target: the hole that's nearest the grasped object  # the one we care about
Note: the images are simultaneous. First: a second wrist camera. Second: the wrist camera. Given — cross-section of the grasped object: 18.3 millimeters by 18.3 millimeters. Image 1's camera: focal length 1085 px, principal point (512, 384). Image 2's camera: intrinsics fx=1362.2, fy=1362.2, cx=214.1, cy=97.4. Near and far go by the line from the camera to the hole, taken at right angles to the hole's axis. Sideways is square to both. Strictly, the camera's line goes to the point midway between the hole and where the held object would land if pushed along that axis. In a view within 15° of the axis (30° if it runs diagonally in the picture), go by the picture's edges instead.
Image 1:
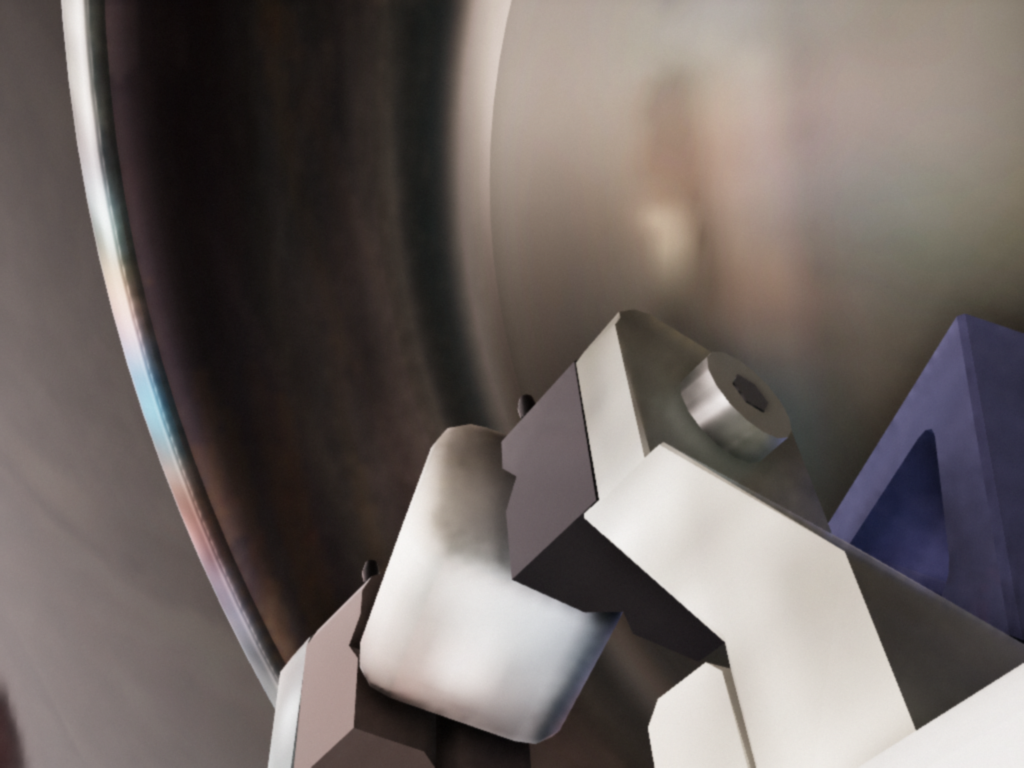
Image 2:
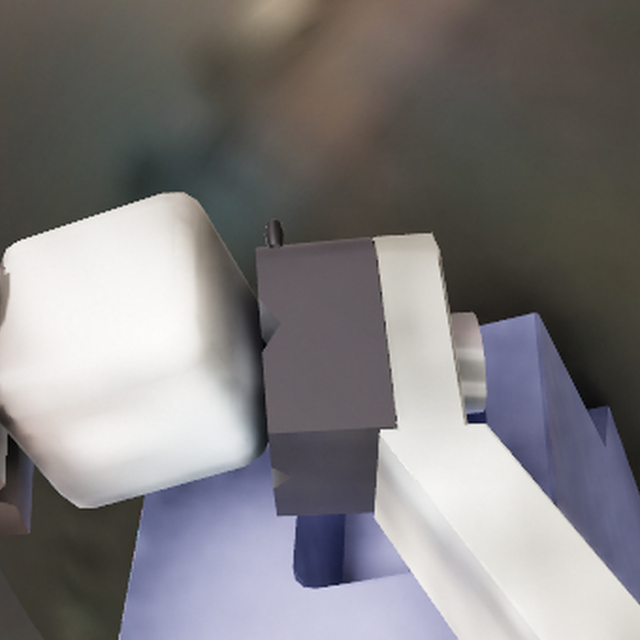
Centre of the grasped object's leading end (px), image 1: (600, 615)
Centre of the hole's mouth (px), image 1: (884, 574)
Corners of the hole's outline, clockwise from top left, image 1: (932, 416), (952, 585), (835, 737), (835, 565)
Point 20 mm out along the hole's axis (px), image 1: (647, 491)
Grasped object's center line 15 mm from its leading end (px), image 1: (432, 556)
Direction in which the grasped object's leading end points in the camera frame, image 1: [0.94, 0.34, 0.05]
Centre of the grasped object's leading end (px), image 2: (177, 413)
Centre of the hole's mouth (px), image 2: (390, 484)
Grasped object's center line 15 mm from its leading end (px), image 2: (100, 305)
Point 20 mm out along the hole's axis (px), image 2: (301, 348)
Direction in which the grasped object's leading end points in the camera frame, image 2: [0.39, 0.71, 0.58]
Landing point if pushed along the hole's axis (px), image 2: (275, 542)
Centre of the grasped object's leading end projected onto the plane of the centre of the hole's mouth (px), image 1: (825, 695)
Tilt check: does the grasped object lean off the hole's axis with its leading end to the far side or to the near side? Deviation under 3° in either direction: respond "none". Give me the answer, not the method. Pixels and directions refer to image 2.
Far side
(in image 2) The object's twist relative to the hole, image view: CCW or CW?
CCW
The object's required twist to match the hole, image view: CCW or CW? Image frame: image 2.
CW
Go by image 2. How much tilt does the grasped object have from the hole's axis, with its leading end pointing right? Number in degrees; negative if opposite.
-2
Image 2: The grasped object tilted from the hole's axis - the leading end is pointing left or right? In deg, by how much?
Left, 2°
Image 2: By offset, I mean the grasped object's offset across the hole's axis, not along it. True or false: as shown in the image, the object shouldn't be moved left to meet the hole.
True
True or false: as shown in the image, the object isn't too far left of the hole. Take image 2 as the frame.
False
